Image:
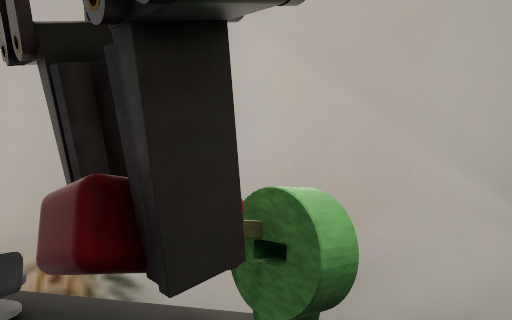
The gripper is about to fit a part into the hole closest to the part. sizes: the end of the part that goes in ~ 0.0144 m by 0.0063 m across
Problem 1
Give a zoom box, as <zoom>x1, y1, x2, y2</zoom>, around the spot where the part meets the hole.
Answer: <zoom>110, 80, 350, 320</zoom>
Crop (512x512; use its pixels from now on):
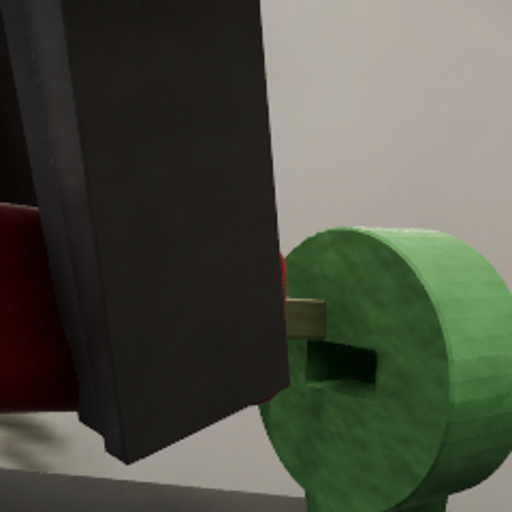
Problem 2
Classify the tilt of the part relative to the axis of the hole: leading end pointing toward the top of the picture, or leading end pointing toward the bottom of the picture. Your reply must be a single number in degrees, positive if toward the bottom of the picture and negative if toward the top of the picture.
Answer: 4
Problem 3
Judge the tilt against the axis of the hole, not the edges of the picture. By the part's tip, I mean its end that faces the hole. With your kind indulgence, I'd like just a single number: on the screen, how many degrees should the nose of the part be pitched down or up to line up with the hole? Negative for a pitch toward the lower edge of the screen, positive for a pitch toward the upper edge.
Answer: +4°
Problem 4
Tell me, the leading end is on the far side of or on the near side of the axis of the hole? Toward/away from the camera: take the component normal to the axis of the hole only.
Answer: Far side
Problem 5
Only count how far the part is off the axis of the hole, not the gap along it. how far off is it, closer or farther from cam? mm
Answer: farther, 6.9 mm
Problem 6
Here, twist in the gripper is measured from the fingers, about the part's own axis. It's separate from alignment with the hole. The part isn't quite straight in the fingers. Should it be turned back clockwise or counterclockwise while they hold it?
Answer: It should be turned back clockwise, 15 degrees.
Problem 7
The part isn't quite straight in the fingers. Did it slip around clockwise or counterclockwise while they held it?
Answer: It slipped around counterclockwise, 15 degrees.
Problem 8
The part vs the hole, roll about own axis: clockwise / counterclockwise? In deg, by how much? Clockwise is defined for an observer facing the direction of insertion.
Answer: Counterclockwise, 10°
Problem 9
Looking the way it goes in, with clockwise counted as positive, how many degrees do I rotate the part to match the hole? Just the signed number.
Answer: +10
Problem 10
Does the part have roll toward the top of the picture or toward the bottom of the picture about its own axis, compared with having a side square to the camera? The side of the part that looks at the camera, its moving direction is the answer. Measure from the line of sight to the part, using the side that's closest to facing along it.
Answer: Up
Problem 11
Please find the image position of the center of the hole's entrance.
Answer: (339, 368)
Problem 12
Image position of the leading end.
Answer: (297, 322)
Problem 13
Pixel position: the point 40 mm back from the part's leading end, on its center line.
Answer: (74, 315)
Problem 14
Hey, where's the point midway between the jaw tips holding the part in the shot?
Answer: (90, 353)
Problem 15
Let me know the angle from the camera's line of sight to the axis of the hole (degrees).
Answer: 46°
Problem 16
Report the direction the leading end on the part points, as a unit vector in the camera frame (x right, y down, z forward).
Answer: [0.73, 0.14, 0.67]
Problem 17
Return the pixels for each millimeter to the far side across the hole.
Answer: 4.4
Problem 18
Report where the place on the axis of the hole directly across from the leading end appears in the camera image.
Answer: (331, 369)
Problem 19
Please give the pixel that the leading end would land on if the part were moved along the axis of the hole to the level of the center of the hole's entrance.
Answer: (306, 322)
